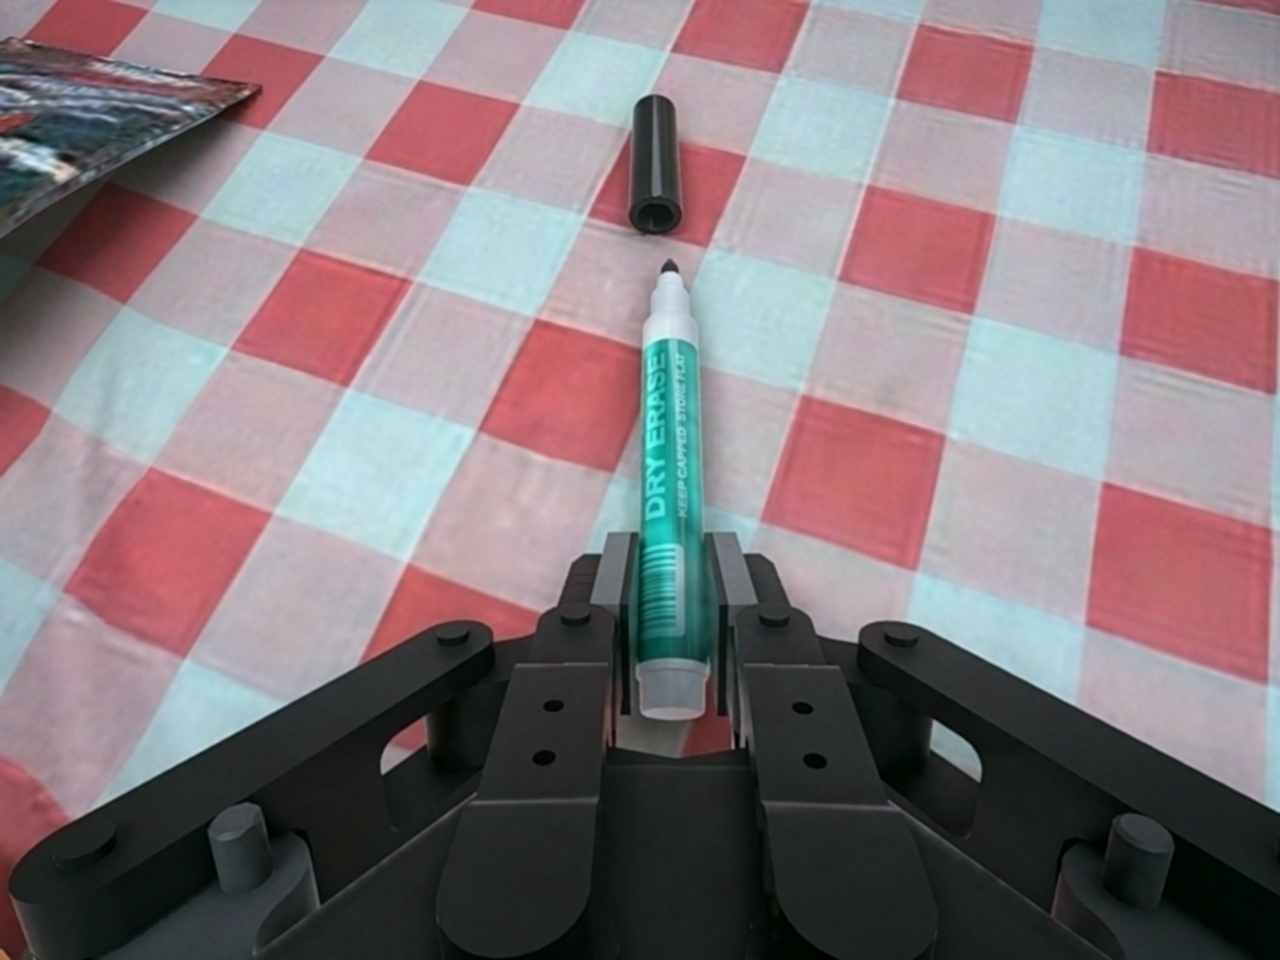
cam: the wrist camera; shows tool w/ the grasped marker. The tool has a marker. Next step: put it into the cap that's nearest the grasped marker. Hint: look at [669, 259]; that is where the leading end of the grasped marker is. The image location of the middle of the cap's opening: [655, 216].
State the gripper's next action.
Tilt the marker's tail end 7° away from the camera, pivoting on its leading end. Shift the marker 4.1 mm left and 2.3 mm away from the camera. Then slide it straight in.
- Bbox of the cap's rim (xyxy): [637, 203, 673, 229]
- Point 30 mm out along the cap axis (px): [656, 297]
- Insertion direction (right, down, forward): [0.00, -0.92, 0.39]
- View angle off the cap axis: 47°
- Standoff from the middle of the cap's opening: 18.4 mm
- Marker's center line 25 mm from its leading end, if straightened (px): [671, 332]
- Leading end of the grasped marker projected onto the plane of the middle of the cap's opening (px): [668, 210]
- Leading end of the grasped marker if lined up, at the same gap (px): [655, 265]
